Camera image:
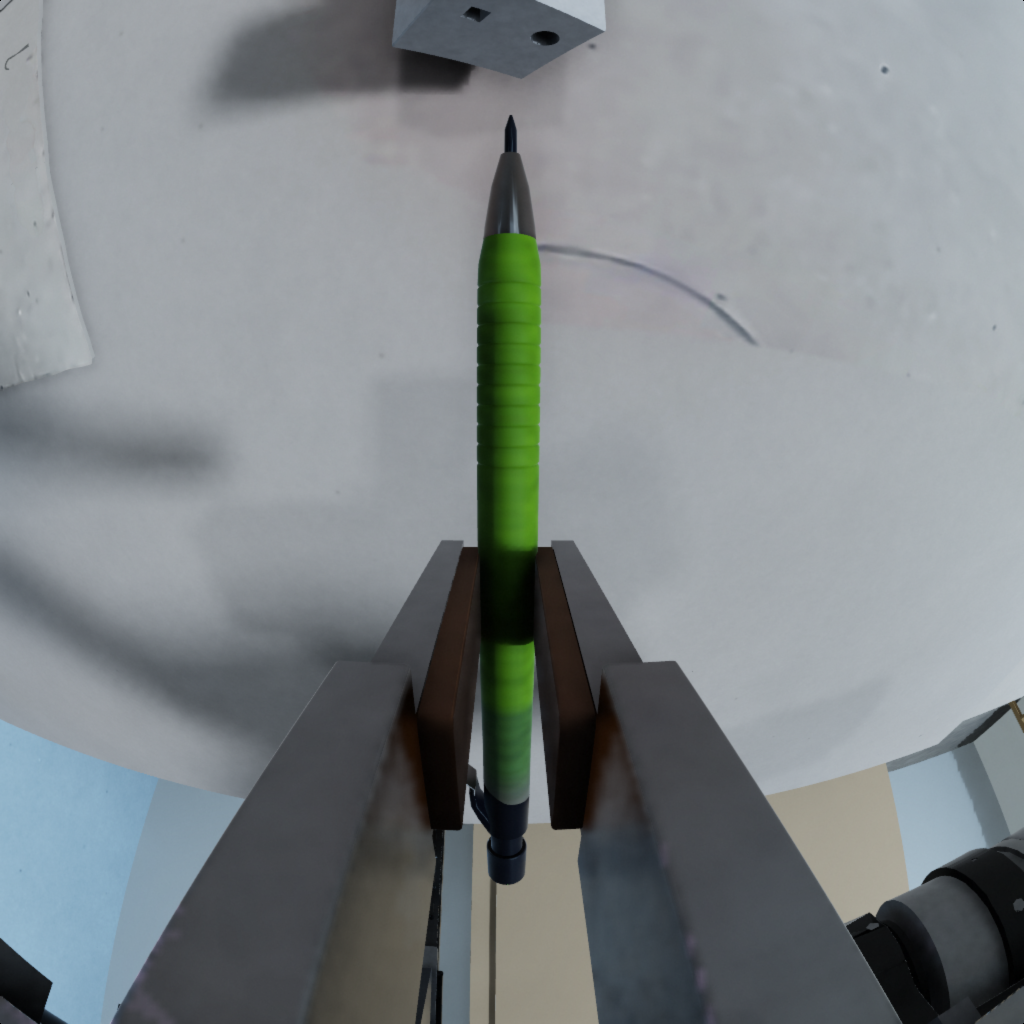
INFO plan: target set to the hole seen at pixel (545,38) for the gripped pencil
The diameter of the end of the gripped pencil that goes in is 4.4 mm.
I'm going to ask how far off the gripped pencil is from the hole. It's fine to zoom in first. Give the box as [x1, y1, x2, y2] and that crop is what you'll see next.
[360, 0, 650, 290]
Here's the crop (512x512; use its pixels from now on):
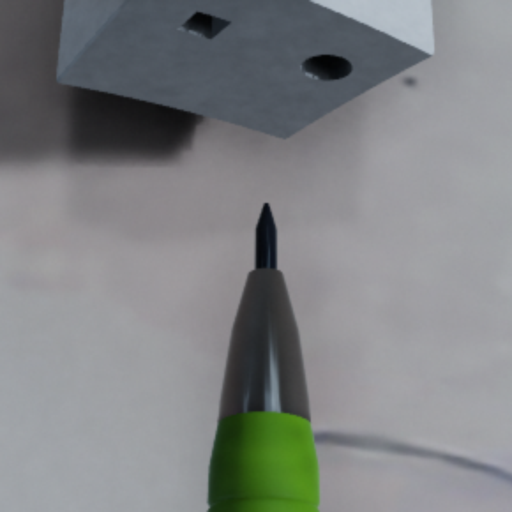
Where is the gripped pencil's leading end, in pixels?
[266, 204]
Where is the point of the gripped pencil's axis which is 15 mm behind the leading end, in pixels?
[264, 342]
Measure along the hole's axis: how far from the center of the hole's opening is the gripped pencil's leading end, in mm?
18.4 mm
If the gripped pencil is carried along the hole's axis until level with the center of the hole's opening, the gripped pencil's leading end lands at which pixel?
[267, 55]
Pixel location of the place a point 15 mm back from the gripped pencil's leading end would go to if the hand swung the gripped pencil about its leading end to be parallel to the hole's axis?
[265, 347]
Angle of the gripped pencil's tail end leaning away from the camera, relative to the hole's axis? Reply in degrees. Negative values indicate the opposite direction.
-5
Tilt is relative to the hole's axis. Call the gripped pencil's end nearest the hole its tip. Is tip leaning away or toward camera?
away
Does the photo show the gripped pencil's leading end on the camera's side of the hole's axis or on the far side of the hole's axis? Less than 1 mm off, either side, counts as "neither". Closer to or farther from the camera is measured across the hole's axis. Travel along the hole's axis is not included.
camera's side
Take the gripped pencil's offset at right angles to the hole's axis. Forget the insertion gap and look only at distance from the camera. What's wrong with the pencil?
Too close to the camera.
